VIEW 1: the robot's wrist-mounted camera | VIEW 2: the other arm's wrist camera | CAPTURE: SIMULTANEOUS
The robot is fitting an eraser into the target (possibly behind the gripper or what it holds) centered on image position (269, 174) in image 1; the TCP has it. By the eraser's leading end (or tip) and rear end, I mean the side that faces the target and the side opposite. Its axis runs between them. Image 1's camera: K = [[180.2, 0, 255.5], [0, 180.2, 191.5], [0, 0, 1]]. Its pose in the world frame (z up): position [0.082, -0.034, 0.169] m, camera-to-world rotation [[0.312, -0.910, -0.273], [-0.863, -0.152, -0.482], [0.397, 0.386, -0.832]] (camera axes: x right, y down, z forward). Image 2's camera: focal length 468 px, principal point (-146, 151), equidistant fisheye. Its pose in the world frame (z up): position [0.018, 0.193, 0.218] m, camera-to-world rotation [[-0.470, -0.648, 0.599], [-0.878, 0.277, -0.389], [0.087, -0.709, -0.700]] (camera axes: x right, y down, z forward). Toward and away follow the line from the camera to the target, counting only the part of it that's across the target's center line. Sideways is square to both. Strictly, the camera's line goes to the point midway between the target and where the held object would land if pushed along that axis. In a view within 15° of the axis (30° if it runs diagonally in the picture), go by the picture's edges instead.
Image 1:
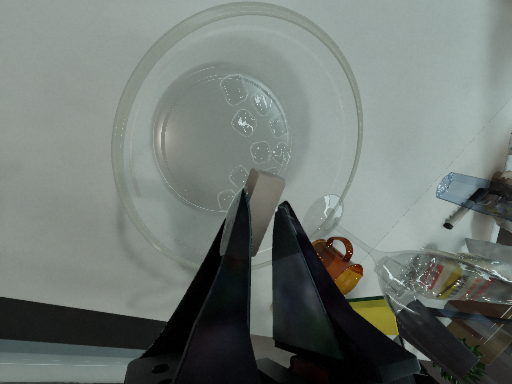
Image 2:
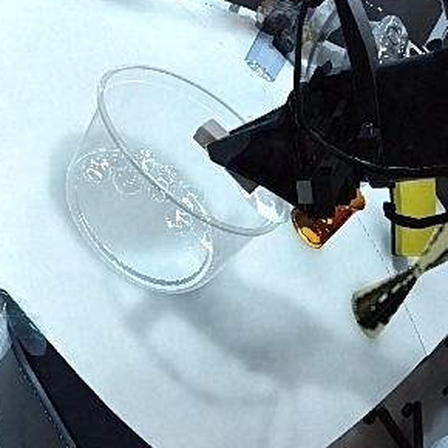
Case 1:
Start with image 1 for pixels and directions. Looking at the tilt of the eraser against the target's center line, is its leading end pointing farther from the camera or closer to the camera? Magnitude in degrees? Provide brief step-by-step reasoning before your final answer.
Leading end at (251, 210)
10 mm back along its center line: (256, 219)
If it were straight, that would be at (257, 219)
The difference has a component of 0.9 px closer to the camera
At about 1.38 px/mm, that's 0.9 / 1.38 = 0.7 mm
Its rear end leans asin(0.7 / 10) = 4° that way, so its leading end points farther from the camera
Answer: Farther, 4°
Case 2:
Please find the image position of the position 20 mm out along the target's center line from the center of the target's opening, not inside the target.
(287, 186)
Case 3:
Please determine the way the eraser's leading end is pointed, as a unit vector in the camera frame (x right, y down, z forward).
[-0.34, -0.36, 0.87]
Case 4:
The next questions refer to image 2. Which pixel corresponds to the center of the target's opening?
(200, 136)
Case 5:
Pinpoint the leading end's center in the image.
(227, 160)
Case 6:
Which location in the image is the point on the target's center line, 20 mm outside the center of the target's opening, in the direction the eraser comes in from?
(216, 112)
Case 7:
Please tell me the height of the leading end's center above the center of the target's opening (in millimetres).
3.0 mm
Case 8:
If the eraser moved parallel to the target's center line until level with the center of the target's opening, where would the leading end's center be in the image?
(224, 164)
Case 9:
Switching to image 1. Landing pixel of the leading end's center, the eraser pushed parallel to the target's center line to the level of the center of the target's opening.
(249, 208)
